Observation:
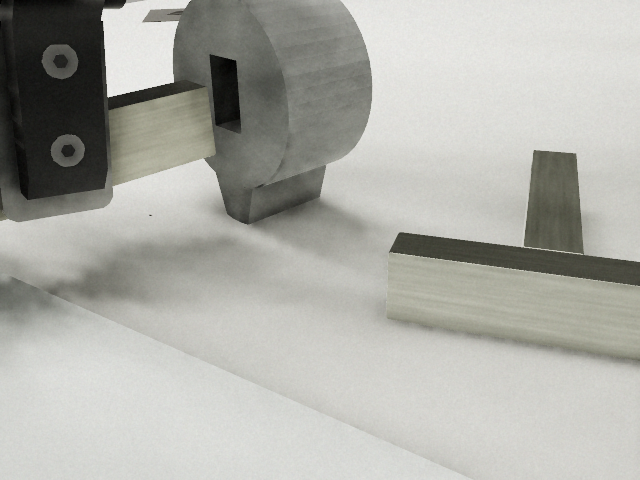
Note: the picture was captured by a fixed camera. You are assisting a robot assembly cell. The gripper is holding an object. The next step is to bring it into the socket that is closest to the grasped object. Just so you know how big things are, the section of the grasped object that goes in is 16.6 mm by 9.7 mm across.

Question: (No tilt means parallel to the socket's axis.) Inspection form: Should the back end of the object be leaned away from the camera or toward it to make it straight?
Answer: The back end should be leaned 4° toward the camera.

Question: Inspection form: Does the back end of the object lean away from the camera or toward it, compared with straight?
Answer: The back end leans 4° away from the camera.

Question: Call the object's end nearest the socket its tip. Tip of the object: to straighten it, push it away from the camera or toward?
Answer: Away

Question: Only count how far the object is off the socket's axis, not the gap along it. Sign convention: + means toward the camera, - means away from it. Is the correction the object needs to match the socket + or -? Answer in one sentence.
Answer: The correction is +.

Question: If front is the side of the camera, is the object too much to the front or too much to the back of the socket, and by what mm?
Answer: Too much to the back, 1.3 mm.

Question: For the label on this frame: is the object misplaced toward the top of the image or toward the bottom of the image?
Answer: Bottom
